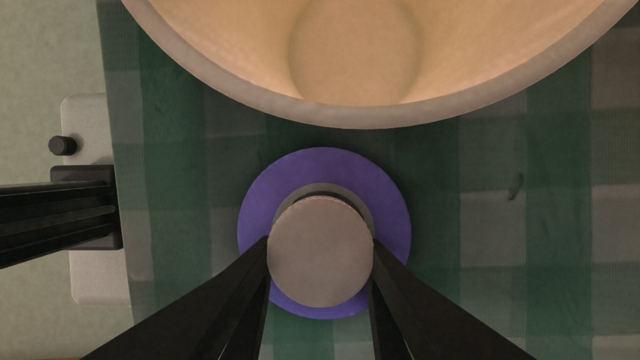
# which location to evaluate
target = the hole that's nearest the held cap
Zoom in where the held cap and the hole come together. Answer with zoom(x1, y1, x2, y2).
zoom(260, 160, 420, 320)
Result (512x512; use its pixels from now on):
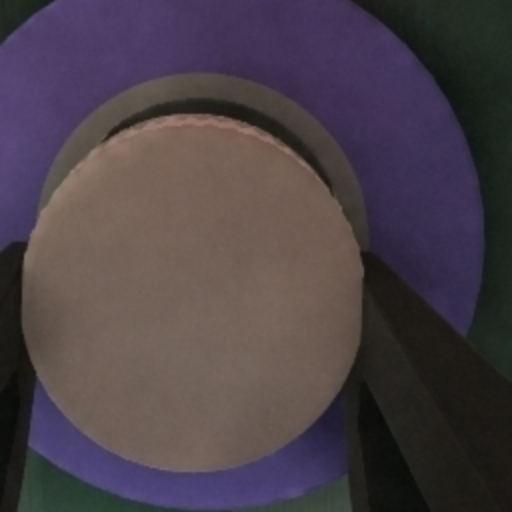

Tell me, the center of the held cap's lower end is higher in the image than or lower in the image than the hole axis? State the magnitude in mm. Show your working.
Leading end at [192, 270], hole at [200, 239]
Gap along the axis ≈ 15.3 mm
Pushed straight in, it lands at [200, 241]
Its miss has a component of 1.7 px down in the image
Scale that way ≈ 7.22 px/mm
Offset = 1.7 / 7.22 = 0.2 mm
Answer: lower, 0.2 mm

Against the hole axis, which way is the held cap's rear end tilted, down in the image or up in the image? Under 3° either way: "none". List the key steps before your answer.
Leading end at [192, 270]
10 mm back along its center line: [192, 286]
If it were straight, that would be at [187, 293]
The difference has a component of 6.3 px up in the image
At about 8.84 px/mm, that's 6.3 / 8.84 = 0.7 mm
Its rear end leans asin(0.7 / 10) = 4° that way, so its leading end points down in the image
Answer: up

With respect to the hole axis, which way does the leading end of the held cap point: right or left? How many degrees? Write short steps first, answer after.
Leading end at [192, 270]
10 mm back along its center line: [192, 286]
If it were straight, that would be at [187, 293]
The difference has a component of 5.6 px right
At about 8.94 px/mm, that's 5.6 / 8.94 = 0.6 mm
Its rear end leans asin(0.6 / 10) = 3° that way, so its leading end points left
Answer: left, 3°
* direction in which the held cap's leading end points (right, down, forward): [0.00, 0.02, 1.00]
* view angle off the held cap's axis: 11°
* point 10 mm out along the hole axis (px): [195, 257]
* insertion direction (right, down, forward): [0.07, -0.05, 1.00]
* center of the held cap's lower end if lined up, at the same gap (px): [193, 268]
